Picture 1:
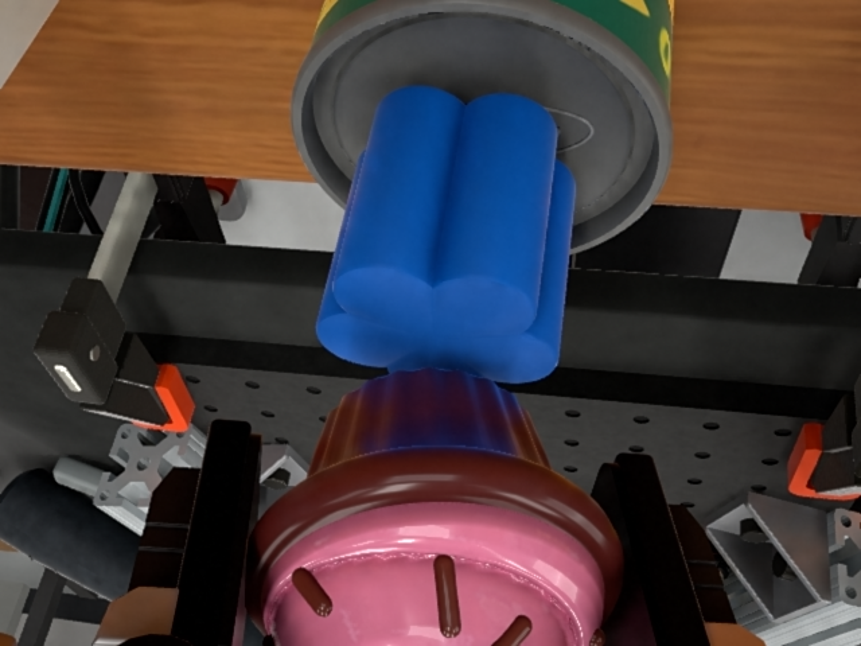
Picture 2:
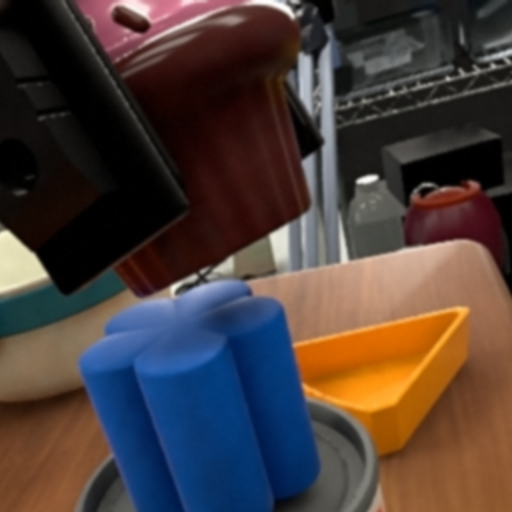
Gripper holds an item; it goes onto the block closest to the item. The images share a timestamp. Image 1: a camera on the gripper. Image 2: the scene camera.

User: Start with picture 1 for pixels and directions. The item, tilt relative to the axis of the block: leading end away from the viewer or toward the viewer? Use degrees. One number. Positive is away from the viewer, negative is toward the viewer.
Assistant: 17

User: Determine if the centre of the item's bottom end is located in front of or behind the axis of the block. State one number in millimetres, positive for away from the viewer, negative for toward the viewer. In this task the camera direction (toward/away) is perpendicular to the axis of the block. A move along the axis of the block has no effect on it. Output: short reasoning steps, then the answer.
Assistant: Picture 1: leading end at (427, 438), block at (434, 339)
Picture 2: leading end at (224, 254), block at (177, 323)
Let g be the gap along the axis, d the offset away from picture 1's camera, and s the offset to the right in picture 1
s ≈ 1.5 mm
In picture 1 it looks 15.4 mm out along the axis: 0.86 g + 0.5 d = 15.4
In picture 2 it looks 11.0 mm across the axis (right is positive): 0.87 d + 0.48 s = 11.0
Solving: g = 11.0 mm, d = 11.8 mm
Answer: 11.8

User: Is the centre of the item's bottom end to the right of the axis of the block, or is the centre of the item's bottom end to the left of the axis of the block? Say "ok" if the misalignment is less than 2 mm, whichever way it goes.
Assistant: ok

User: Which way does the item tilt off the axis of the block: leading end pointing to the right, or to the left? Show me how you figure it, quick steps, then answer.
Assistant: Leading end at (427, 438)
30 mm back along its center line: (433, 609)
If it were straight, that would be at (394, 631)
The difference has a component of 33.2 px to the right
At about 7.3 px/mm, that's 33.2 / 7.3 = 4.5 mm
Its rear end leans asin(4.5 / 30) = 9° that way, so its leading end points to the left
Answer: Left
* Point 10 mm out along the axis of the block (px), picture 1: (424, 397)
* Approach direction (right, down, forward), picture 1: [0.15, -0.84, 0.52]
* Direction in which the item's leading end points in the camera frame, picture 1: [-0.03, -0.68, 0.74]
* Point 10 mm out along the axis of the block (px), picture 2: (161, 272)
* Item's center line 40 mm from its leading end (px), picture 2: (109, 27)
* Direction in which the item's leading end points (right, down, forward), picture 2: [0.47, 0.87, 0.17]
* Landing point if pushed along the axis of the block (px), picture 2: (240, 312)
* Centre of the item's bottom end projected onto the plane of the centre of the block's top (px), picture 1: (438, 377)

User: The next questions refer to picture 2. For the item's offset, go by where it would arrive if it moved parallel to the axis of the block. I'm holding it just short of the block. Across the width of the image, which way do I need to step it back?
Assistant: To the left.

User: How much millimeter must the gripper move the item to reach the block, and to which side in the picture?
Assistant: 11.2 mm to the left

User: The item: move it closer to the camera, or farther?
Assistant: Farther

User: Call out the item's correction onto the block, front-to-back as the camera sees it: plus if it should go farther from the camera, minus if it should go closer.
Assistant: +3.8 mm

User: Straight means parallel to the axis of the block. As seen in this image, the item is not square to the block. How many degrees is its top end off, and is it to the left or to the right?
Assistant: 11 degrees, to the left

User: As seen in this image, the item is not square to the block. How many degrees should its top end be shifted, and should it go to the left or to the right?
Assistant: 11 degrees, to the right
